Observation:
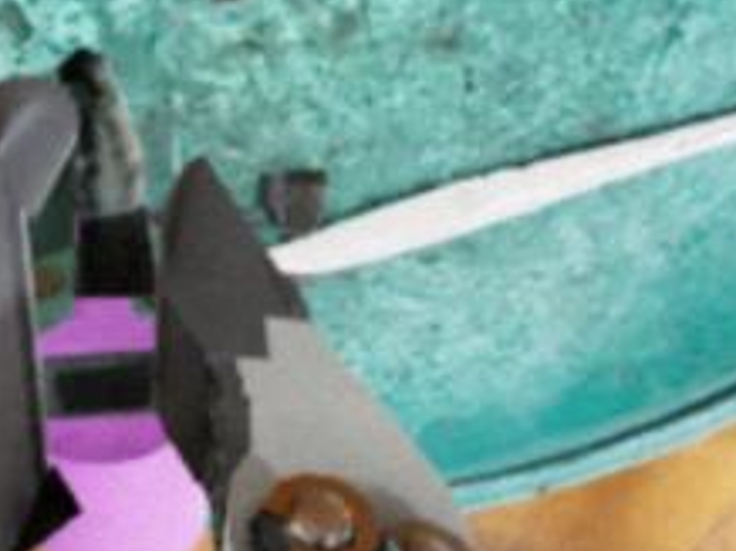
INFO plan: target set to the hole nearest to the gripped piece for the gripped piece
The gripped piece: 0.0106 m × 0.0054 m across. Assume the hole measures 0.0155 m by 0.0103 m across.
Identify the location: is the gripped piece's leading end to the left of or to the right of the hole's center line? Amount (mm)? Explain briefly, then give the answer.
Leading end at (115, 285), hole at (105, 383)
Gap along the axis ≈ 27.4 mm
Pushed straight in, it lands at (126, 423)
Its miss has a component of 17.8 px right
Scale that way ≈ 6.85 px/mm
Offset = 17.8 / 6.85 = 2.6 mm
=> 2.6 mm right
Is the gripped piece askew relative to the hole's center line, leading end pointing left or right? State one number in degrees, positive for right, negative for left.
1
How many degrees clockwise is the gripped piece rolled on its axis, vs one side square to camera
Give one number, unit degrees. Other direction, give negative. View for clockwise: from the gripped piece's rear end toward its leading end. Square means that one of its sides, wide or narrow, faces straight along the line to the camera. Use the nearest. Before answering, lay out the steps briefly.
Across its leading end, its midline runs from (73, 287) to (156, 282)
Square to the camera, that would run from (73, 290) to (156, 280)
So it's rolled about 4° clockwise
=> 4
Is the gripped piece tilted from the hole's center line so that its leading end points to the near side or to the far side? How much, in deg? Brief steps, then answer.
Leading end at (115, 285)
30 mm back along its center line: (95, 124)
If it were straight, that would be at (98, 84)
The difference has a component of 34.2 px to the near side
At about 5.31 px/mm, that's 34.2 / 5.31 = 6.4 mm
Its rear end leans asin(6.4 / 30) = 12° that way, so its leading end points to the far side
=> 12 degrees to the far side
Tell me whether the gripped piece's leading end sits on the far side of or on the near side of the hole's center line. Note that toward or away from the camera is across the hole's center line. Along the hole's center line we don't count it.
Near side
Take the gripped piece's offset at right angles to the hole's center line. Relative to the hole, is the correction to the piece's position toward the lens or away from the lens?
Away from the lens
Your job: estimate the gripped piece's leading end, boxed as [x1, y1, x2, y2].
[73, 265, 157, 304]
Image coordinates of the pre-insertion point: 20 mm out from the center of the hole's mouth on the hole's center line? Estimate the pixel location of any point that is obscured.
(95, 286)
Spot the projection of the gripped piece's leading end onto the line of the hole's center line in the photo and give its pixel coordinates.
(91, 245)
